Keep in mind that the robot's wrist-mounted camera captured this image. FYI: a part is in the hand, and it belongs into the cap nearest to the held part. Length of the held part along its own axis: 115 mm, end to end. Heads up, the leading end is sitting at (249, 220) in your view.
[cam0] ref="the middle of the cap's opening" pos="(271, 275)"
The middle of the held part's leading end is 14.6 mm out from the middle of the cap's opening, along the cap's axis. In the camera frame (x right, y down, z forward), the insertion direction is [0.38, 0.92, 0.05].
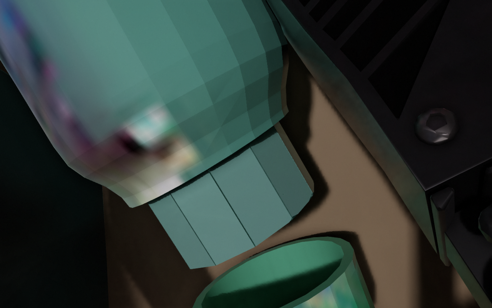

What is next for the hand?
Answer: Swing the part's back end 9° right and 4° farther from the camera, pivoting on its leading end. Shift the part 2.8 mm farther from the camera. Then guide it straight in.
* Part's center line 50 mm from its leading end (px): (129, 25)
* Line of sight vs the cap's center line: 70°
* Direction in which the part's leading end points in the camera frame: [0.51, 0.85, 0.12]
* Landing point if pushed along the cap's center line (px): (273, 278)
